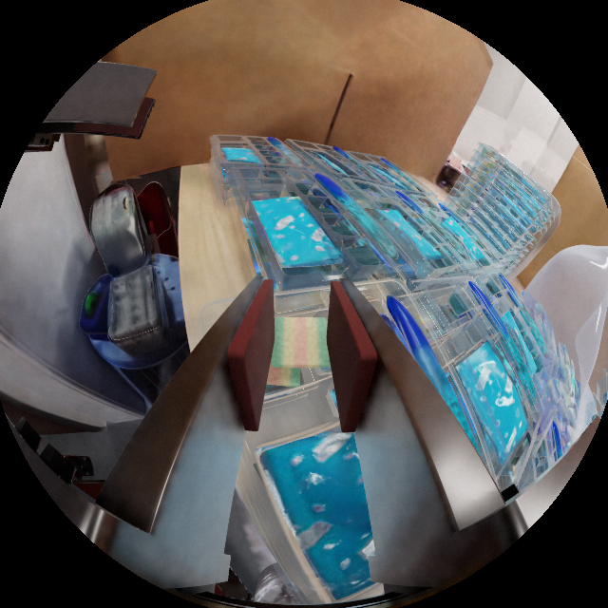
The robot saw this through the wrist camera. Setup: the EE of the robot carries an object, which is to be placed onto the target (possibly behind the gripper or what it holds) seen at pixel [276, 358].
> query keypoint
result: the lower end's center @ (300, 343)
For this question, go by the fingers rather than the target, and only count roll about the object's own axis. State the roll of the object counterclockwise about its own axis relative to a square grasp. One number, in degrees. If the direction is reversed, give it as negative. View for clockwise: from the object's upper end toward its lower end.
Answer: 1

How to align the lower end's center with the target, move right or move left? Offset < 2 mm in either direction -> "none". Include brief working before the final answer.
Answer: Lower end at (300, 343), target at (276, 358)
Gap along the axis ≈ 10.6 mm
Pushed straight on, it lands at (294, 354)
Its miss has a component of 15.4 px right
Scale that way ≈ 2.43 px/mm
Offset = 15.4 / 2.43 = 6.3 mm
=> Left

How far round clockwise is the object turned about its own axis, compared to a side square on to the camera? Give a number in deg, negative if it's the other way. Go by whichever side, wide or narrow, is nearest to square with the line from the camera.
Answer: -3

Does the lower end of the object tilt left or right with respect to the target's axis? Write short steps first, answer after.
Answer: Lower end at (300, 343)
10 mm back along its center line: (301, 327)
If it were straight, that would be at (307, 330)
The difference has a component of 6.6 px left
At about 2.94 px/mm, that's 6.6 / 2.94 = 2.2 mm
Its upper end leans asin(2.2 / 10) = 13° that way, so its lower end points right
=> Right

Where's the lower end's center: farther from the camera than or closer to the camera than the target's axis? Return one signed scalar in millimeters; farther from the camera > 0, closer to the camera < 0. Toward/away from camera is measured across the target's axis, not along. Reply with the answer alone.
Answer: 5.2
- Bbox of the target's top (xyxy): [247, 331, 301, 386]
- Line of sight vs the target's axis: 23 degrees
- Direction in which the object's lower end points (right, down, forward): [-0.04, 0.69, 0.73]
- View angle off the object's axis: 33 degrees
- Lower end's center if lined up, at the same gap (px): (279, 347)
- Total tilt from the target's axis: 13 degrees
